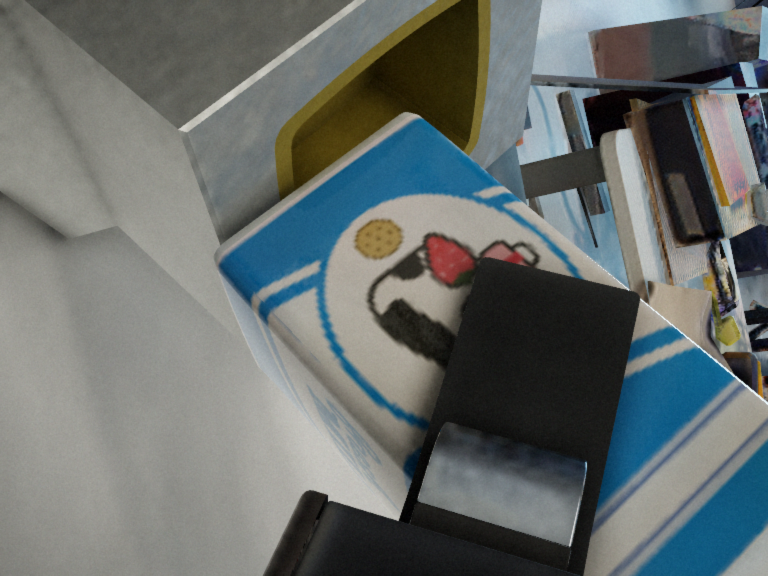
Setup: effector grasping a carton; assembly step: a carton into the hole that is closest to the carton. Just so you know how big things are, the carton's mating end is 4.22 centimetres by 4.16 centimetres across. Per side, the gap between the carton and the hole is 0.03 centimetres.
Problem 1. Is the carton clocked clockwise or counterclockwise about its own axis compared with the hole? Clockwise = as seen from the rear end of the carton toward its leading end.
counterclockwise

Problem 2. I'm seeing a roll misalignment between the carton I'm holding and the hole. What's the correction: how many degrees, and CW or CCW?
2° CW

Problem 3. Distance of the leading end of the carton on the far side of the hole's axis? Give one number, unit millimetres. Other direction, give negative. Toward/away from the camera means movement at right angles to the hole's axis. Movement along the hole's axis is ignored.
-2.2

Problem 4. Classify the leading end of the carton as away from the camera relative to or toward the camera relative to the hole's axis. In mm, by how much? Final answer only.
toward, 2.2 mm

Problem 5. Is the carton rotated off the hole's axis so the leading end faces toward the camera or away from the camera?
away

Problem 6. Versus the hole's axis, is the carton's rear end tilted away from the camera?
no

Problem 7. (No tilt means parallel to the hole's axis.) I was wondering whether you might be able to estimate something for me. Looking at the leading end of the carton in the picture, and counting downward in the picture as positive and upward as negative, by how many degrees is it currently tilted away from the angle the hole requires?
-4°

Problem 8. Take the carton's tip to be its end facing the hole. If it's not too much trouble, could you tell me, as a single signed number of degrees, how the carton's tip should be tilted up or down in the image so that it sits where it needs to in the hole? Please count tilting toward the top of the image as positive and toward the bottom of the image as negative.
-4°
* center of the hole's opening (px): (392, 142)
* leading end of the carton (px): (325, 240)
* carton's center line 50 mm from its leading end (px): (544, 453)
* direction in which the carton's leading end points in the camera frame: [-0.66, -0.64, 0.40]
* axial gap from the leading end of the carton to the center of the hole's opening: 2.4 mm
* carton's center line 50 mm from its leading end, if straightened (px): (560, 437)
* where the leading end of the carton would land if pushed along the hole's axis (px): (315, 232)
